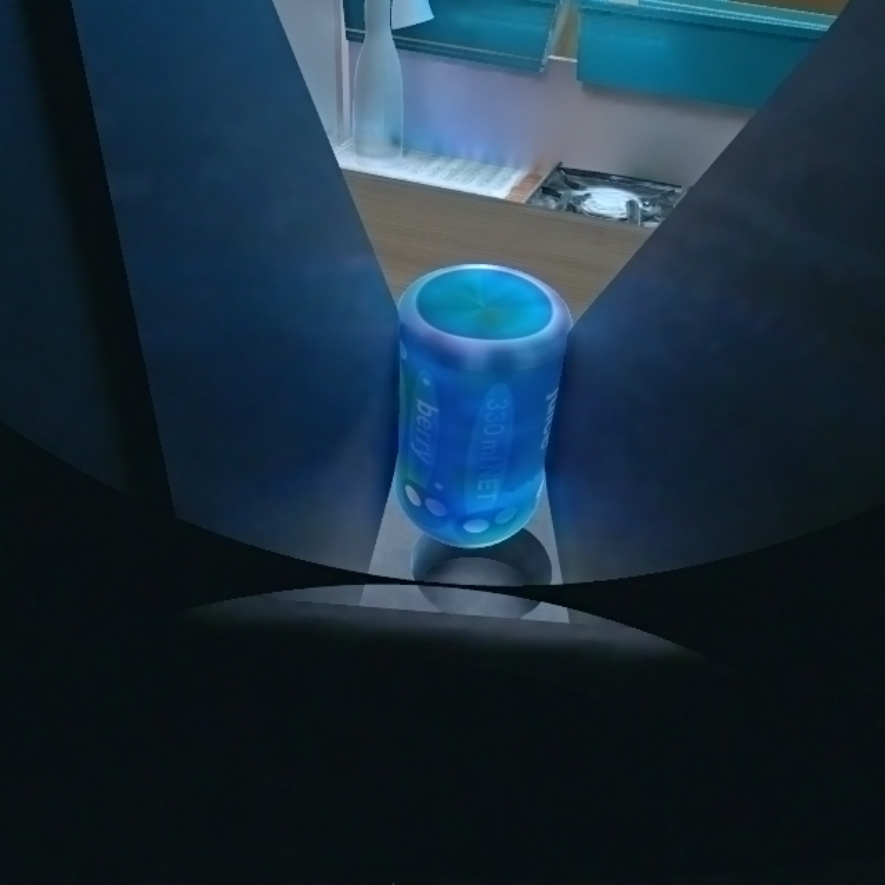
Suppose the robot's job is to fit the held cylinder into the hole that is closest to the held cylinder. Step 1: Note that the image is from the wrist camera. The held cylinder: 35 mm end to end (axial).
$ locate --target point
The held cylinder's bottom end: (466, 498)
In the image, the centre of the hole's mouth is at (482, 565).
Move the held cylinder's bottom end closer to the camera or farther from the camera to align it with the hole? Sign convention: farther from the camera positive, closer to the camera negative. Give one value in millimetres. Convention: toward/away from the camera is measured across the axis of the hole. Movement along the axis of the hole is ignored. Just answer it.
0
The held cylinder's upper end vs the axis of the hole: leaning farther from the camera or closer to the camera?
closer
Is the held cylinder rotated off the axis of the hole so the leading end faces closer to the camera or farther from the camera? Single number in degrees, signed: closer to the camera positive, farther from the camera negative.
-5
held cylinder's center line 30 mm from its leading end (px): (483, 336)
